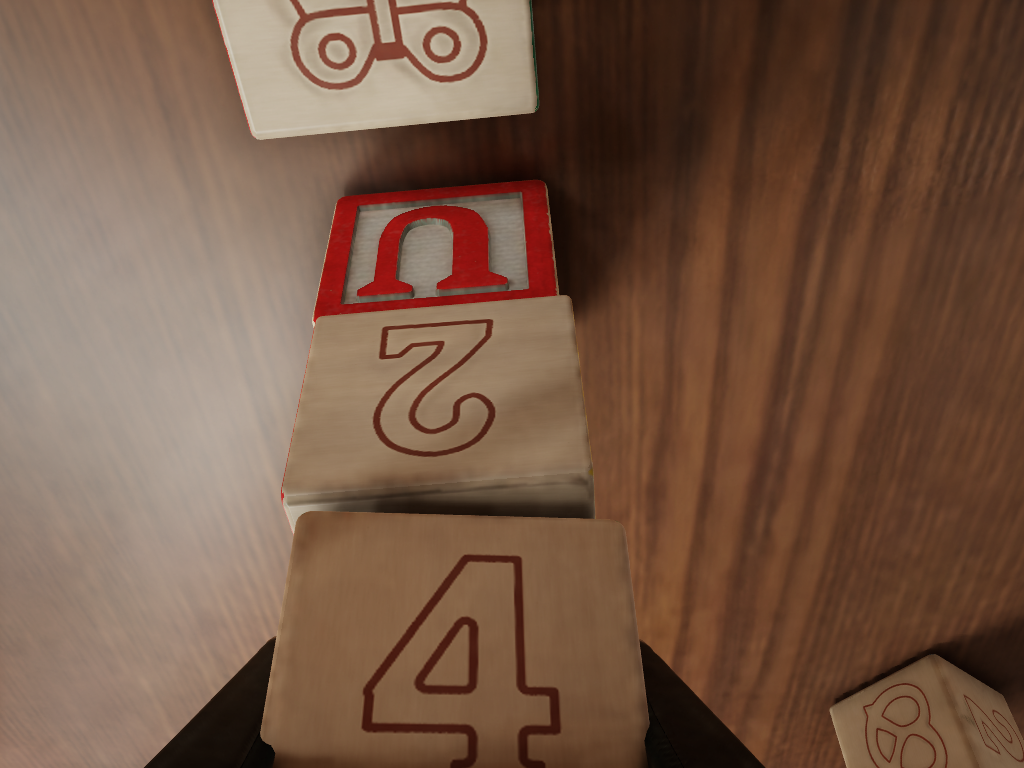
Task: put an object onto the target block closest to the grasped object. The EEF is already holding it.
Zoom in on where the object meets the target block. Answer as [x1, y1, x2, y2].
[150, 248, 670, 768]
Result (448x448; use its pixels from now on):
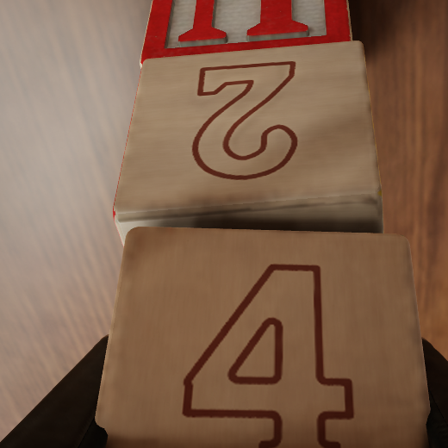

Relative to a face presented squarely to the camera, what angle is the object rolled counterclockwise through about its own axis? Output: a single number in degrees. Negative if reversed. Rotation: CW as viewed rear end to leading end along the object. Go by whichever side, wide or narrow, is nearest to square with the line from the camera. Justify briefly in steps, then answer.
Across its leading end, its midline runs from (136,301) to (391,307)
Square to the camera, that would run from (136,302) to (391,305)
So it's rolled about 1° clockwise
Answer: -1

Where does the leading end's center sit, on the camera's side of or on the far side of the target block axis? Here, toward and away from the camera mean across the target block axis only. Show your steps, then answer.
Leading end at (265,304), target block at (262,286)
Gap along the axis ≈ 3.7 mm
Pushed straight on, it lands at (265,279)
Its miss has a component of 7.8 px towards the camera
Scale that way ≈ 5.16 px/mm
Offset = 7.8 / 5.16 = 1.5 mm
Answer: camera's side

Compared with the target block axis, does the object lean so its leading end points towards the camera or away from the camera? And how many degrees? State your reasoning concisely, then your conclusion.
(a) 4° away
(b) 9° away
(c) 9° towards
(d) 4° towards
If it were straight, the object would be seen about 54° from end-on
It's seen about 58° from end-on
Its rear end leans 58 - 54 = 4° away from the camera, so its leading end points towards the camera
Answer: d

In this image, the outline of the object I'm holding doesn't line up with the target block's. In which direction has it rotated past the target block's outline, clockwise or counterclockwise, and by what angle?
Clockwise, 9°.

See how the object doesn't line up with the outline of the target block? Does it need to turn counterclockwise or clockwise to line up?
counterclockwise

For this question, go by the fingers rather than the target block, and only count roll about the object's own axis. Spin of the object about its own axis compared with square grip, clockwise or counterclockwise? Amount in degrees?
0°

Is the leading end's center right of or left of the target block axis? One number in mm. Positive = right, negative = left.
0.4
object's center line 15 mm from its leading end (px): (262,429)
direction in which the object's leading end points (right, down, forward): [-0.02, -0.71, 0.70]
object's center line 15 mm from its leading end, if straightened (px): (263,424)
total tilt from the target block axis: 4°
